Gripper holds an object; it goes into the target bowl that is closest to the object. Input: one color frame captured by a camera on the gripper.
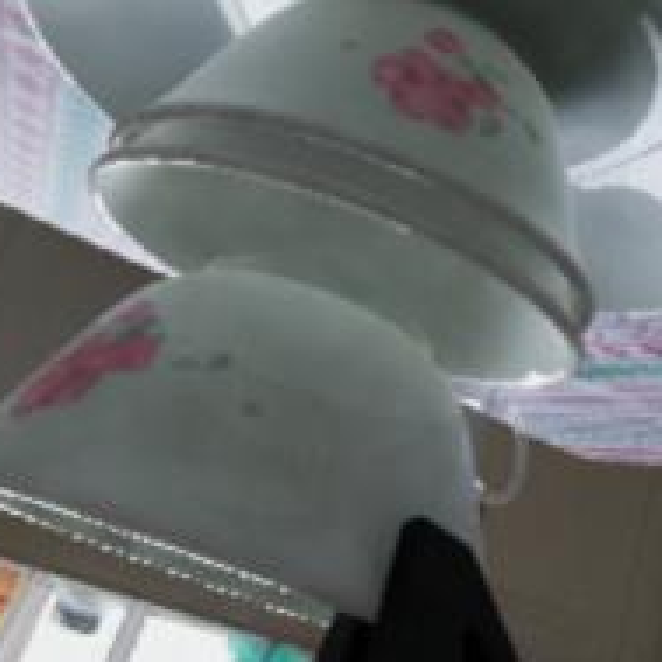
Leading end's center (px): (315,320)
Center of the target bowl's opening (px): (328,292)
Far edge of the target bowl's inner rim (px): (311,336)
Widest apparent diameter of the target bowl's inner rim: 495 px
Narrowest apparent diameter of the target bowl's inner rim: 134 px
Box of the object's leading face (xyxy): [202, 253, 431, 374]
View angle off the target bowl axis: 75°
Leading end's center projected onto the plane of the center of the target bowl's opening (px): (323,300)
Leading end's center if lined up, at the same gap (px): (320,313)
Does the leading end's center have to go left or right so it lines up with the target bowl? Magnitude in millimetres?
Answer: Right, 0.6 mm
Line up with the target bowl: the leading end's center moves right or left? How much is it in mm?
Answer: Right, 0.6 mm
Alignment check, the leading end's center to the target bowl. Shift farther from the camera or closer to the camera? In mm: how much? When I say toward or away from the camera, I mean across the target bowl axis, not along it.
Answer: Unclear from this view: somewhere between 9.0 mm closer and 3.0 mm farther. I'd look again from closer, or from another side.
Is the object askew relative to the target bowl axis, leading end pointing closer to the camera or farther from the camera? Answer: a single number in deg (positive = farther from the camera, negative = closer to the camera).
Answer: 9
